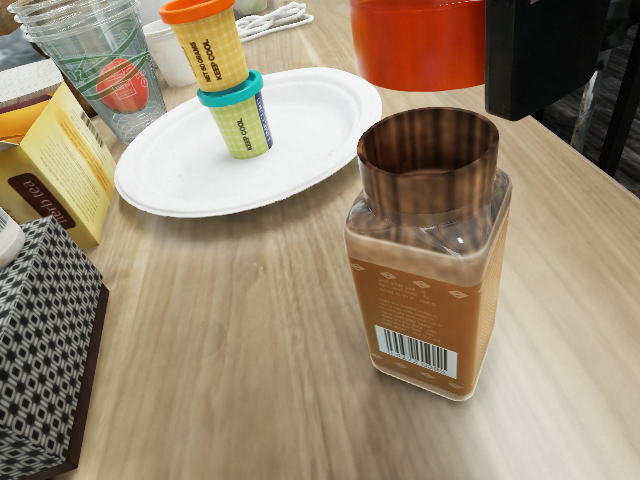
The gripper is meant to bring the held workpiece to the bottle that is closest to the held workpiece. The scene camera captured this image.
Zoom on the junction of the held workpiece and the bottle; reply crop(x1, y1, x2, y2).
crop(260, 0, 630, 370)
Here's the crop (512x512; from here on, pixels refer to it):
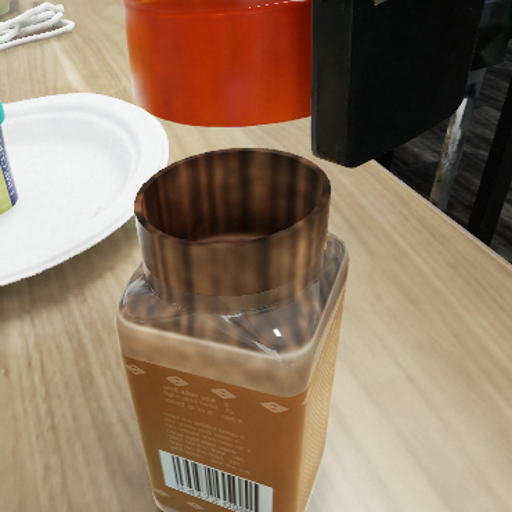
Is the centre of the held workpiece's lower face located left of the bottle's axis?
No
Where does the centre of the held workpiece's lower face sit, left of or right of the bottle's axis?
Right
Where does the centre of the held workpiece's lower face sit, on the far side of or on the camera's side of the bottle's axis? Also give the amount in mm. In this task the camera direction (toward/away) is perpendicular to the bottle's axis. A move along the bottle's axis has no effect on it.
Far side, 5.0 mm
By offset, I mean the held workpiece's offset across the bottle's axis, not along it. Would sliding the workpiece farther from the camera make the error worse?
Yes
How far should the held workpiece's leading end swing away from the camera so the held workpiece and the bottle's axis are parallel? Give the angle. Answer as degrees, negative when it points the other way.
0
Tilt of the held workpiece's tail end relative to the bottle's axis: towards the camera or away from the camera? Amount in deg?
0 degrees
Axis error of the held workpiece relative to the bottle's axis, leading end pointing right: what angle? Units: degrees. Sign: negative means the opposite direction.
0
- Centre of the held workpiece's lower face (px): (259, 70)
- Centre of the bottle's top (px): (227, 192)
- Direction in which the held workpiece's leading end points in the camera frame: [0.20, 0.72, 0.66]
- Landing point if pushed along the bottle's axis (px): (258, 176)
